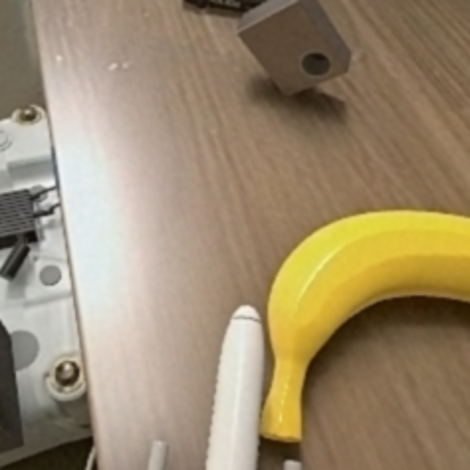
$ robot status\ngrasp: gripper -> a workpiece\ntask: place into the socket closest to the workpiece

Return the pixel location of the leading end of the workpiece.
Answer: [247, 305]

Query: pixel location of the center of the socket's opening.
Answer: [315, 64]

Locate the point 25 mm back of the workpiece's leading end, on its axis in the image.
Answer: [240, 376]

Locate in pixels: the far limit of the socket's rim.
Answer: [312, 75]

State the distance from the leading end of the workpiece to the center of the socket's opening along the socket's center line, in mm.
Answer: 151

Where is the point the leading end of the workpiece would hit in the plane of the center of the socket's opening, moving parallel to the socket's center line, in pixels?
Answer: [317, 53]

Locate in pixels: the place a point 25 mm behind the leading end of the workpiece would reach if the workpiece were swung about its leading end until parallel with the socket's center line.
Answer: [229, 372]

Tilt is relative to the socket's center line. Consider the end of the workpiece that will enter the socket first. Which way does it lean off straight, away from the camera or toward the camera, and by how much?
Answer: Toward the camera, 4°

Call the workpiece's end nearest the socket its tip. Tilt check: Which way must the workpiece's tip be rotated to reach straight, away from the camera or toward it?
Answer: The tip must be rotated 4° away from the camera.

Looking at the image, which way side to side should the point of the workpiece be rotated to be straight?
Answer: Right

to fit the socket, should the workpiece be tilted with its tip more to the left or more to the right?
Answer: right

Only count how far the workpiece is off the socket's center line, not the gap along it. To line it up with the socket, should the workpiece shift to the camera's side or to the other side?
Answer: the other side

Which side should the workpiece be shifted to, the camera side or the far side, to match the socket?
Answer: The far side, 7 mm.
